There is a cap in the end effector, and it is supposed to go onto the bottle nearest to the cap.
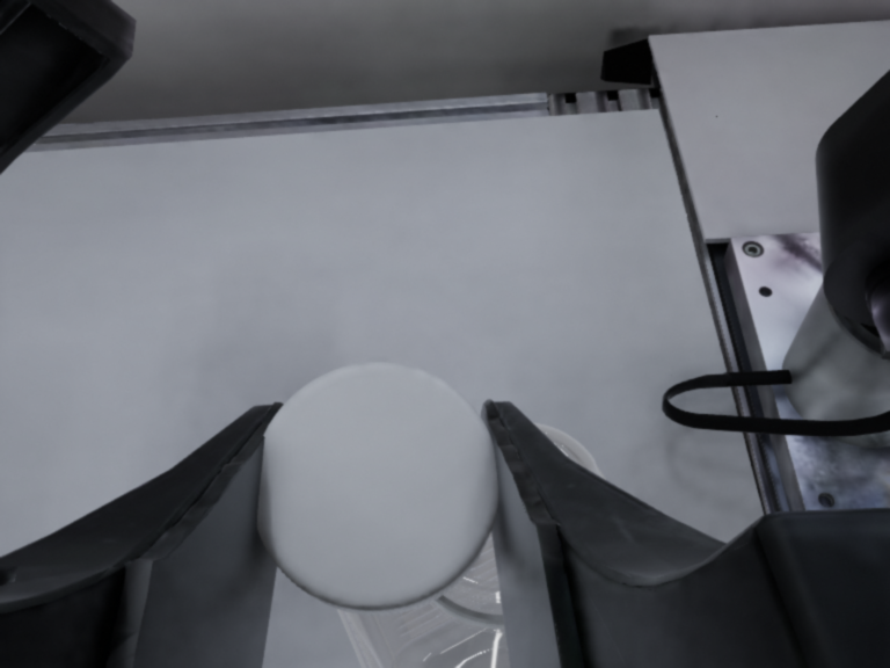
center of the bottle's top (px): (499, 498)
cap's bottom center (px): (380, 492)
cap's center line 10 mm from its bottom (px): (376, 480)
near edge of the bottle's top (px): (517, 588)
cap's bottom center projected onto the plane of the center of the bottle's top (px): (394, 537)

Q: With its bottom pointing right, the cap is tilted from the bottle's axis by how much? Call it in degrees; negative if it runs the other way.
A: -2.4

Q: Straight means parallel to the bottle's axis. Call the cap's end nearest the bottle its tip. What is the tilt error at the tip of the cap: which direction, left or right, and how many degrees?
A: Left, 2.4°

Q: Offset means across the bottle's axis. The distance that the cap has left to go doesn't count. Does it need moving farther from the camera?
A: Yes.

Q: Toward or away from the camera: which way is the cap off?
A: Toward the camera

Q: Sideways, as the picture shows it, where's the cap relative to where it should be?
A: Too far left

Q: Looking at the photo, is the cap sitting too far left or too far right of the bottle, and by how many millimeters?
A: Too far left, 20.9 mm

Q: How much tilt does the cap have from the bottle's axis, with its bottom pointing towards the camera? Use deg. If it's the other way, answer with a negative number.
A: -13.7

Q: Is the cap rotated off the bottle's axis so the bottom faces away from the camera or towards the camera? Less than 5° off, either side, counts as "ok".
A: away
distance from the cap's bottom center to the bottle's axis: 21.4 mm
